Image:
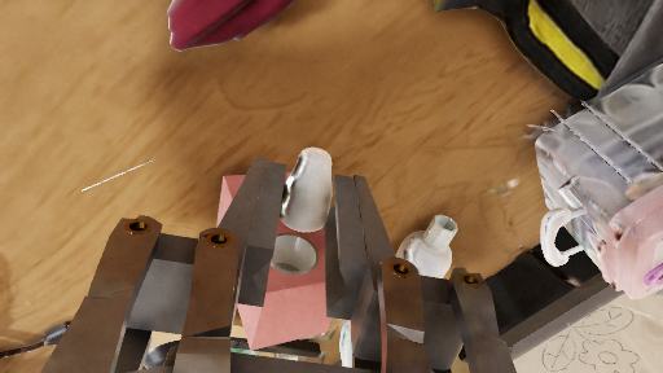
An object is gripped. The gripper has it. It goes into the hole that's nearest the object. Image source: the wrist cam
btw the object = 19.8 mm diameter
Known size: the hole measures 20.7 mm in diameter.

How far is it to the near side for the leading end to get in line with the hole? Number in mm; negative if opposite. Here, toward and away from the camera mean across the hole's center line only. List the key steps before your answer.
Leading end at (301,219), hole at (291,253)
Gap along the axis ≈ 16.5 mm
Pushed straight in, it lands at (292,247)
Its miss has a component of 5.7 px to the far side
Scale that way ≈ 1.74 px/mm
Offset = 5.7 / 1.74 = 3.3 mm
Answer: 3.3

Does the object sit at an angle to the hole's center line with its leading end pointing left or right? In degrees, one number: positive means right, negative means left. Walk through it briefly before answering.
Leading end at (301,219)
30 mm back along its center line: (318,153)
If it were straight, that would be at (319,158)
The difference has a component of 2.4 px left
At about 2.78 px/mm, that's 2.4 / 2.78 = 0.9 mm
Its back end leans asin(0.9 / 30) = 2° that way, so its leading end points right
Answer: 2

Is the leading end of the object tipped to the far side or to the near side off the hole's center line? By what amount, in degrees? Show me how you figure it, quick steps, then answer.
Leading end at (301,219)
30 mm back along its center line: (318,153)
If it were straight, that would be at (319,158)
The difference has a component of 4.9 px to the far side
At about 1.52 px/mm, that's 4.9 / 1.52 = 3.2 mm
Its back end leans asin(3.2 / 30) = 6° that way, so its leading end points to the near side
Answer: near side, 6°
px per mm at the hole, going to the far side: 1.8
